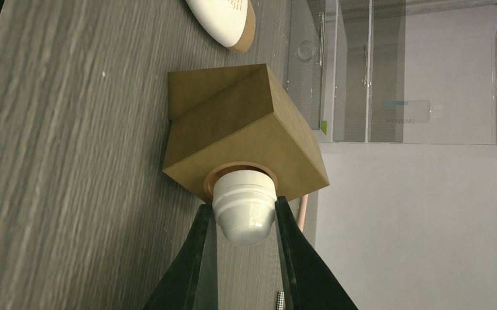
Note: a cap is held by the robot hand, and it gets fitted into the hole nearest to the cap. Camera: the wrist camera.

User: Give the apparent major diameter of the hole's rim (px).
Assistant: 65 px

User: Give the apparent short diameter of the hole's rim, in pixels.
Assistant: 41 px

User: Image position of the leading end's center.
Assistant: (244, 189)

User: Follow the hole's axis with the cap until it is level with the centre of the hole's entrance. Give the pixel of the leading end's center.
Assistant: (244, 184)

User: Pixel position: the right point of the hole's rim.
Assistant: (273, 185)

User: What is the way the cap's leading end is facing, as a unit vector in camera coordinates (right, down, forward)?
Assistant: [-0.06, -0.73, 0.69]

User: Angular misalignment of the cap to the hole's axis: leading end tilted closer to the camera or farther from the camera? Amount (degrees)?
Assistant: closer, 1.0°

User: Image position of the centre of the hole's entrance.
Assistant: (240, 186)

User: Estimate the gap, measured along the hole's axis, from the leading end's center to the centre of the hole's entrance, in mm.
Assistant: 4 mm
